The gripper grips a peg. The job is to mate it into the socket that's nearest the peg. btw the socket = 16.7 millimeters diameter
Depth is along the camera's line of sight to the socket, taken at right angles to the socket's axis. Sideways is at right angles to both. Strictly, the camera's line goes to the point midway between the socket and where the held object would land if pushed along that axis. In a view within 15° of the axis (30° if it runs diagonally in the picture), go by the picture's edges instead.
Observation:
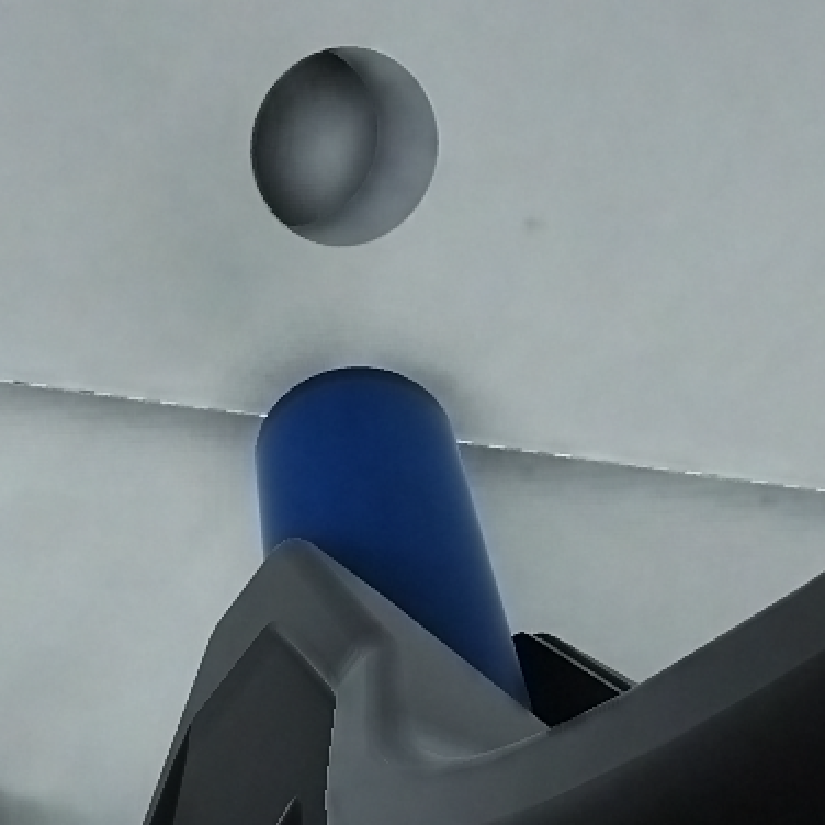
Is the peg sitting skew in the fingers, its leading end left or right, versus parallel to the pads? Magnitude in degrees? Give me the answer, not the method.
0°
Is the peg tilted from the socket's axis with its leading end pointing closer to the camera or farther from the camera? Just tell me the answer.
Farther
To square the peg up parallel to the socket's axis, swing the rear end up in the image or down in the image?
Up
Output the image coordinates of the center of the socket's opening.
(346, 147)
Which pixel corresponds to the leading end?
(354, 453)
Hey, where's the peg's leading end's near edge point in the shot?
(266, 412)
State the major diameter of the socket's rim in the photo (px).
199
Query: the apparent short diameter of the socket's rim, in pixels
184
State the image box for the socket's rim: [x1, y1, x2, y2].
[252, 48, 437, 245]
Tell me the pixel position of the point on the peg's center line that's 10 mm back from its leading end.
(367, 521)
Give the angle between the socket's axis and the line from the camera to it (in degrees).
22
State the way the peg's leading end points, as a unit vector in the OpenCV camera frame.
[0.00, -0.40, 0.92]
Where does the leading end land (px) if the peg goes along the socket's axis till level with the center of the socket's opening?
(301, 419)
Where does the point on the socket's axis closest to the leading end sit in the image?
(403, 159)
